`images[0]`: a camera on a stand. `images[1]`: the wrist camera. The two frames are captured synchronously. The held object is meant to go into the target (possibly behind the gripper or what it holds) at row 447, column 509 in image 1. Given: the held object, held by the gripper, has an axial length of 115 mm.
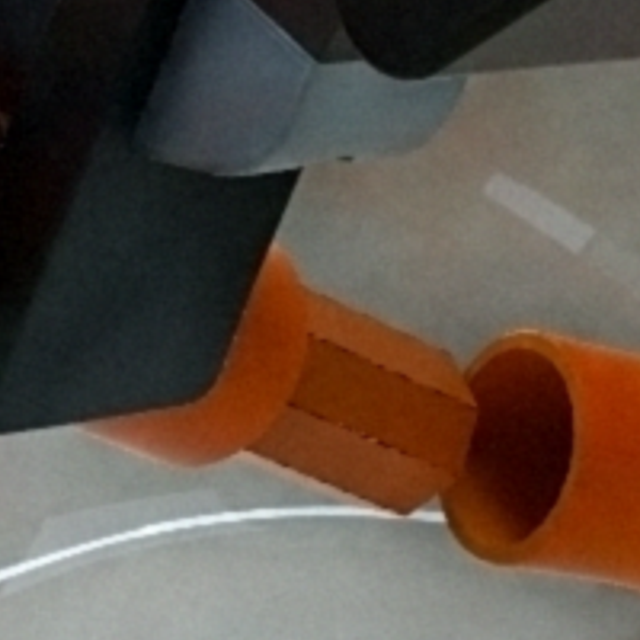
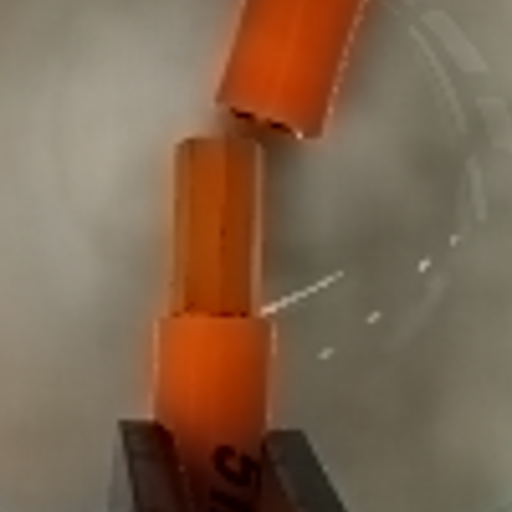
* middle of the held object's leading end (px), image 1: (400, 429)
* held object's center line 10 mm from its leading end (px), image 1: (328, 398)
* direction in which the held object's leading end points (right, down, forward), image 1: [0.51, 0.22, 0.83]
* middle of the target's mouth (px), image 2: (266, 122)
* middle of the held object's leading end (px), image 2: (220, 146)
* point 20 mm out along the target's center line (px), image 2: (228, 247)
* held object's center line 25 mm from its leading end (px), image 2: (215, 308)
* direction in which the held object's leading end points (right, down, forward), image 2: [0.06, -1.00, 0.06]
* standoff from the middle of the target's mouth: 6 mm
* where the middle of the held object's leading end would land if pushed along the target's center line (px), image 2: (230, 111)
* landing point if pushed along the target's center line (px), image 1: (458, 440)
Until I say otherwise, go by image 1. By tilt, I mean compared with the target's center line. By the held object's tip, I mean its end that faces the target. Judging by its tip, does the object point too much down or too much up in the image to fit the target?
down
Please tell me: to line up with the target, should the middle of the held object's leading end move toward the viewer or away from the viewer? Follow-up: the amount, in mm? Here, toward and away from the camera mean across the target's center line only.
6 mm toward
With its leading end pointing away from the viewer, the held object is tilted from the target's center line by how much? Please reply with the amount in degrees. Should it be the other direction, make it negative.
19
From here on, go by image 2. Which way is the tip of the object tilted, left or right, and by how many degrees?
Left, 15 degrees
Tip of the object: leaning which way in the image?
Left
